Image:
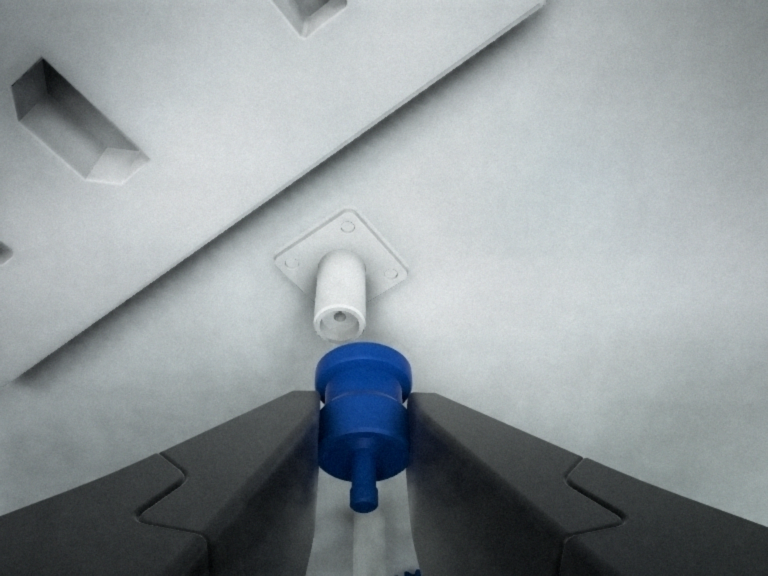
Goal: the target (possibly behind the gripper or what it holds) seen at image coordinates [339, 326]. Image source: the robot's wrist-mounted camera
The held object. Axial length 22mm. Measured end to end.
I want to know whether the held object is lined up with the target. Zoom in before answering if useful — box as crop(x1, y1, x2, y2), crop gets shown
crop(210, 210, 540, 540)
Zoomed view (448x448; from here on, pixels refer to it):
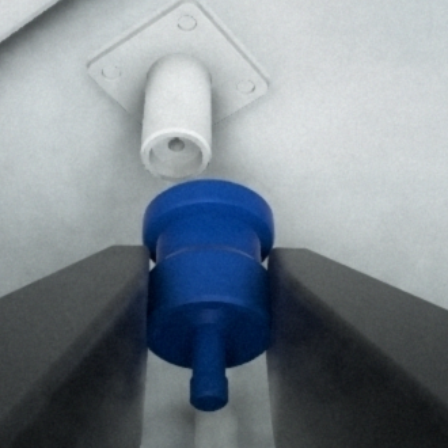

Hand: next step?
Swing the held object's rear end 6 deg toward the camera, pivoting on its leading end. Move the held object 3.8 mm left and 2.4 mm toward the camera. Then slide it straight on.

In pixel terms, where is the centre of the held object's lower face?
(208, 219)

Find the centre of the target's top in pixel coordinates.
(175, 157)

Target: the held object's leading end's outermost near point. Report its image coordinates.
(210, 176)

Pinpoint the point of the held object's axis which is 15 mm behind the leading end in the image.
(208, 337)

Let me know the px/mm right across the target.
8.6

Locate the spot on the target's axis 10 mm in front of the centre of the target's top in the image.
(173, 218)

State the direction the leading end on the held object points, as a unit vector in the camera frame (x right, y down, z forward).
[-0.02, -0.69, 0.72]

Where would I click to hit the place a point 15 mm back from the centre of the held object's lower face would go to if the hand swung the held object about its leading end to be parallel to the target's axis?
(208, 328)

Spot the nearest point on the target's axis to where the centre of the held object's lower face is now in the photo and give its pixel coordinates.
(174, 203)

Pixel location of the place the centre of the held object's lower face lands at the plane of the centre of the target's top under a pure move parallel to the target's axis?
(208, 173)
